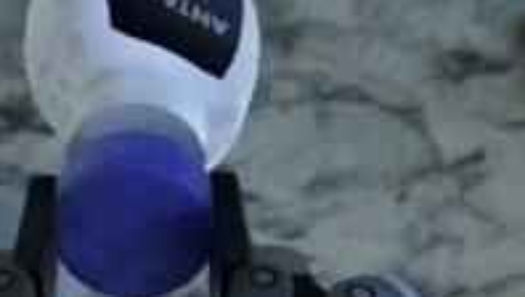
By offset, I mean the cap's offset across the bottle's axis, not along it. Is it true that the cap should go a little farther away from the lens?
No
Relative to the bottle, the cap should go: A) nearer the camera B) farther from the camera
A
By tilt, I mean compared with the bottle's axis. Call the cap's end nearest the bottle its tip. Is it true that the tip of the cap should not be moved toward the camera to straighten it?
No
